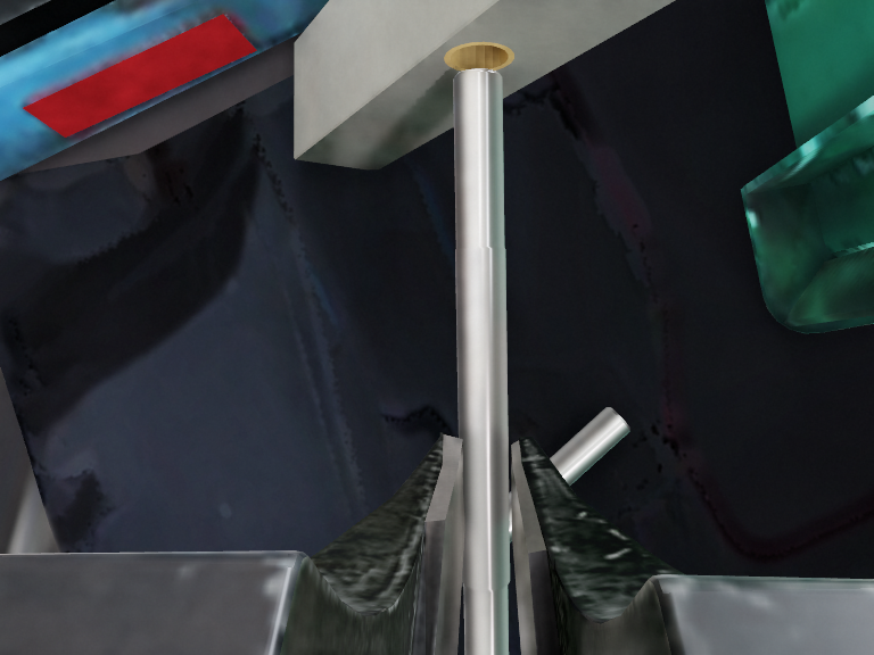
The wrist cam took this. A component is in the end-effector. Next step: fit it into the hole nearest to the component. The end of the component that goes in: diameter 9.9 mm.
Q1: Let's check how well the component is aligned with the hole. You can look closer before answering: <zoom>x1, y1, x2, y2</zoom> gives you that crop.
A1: <zoom>350, 40, 590, 280</zoom>
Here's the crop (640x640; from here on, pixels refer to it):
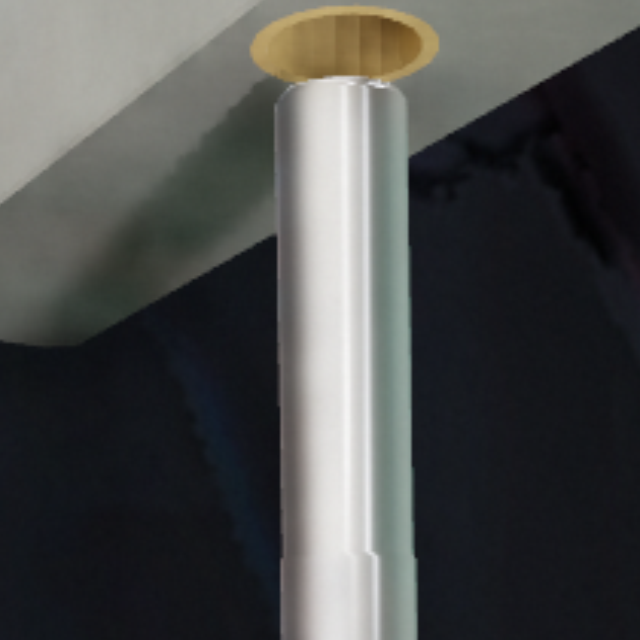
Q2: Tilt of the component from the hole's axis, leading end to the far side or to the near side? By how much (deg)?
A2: near side, 7°
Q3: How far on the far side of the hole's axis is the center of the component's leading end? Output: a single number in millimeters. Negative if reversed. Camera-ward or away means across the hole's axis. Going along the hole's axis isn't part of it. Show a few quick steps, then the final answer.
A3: Leading end at [340, 92], hole at [344, 48]
Gap along the axis ≈ 1.8 mm
Pushed straight in, it lands at [340, 68]
Its miss has a component of 19.7 px to the far side
Scale that way ≈ 5.76 px/mm
Offset = 19.7 / 5.76 = 3.4 mm
Answer: 3.4
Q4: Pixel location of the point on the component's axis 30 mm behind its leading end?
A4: [346, 492]
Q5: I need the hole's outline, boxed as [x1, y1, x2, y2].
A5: [267, 14, 422, 80]
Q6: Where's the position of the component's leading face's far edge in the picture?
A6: [340, 111]
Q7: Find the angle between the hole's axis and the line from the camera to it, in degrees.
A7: 66°
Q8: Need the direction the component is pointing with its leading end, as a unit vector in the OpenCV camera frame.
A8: [-0.02, -1.00, -0.06]
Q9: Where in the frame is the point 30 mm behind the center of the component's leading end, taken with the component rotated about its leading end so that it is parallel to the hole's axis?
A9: [345, 485]
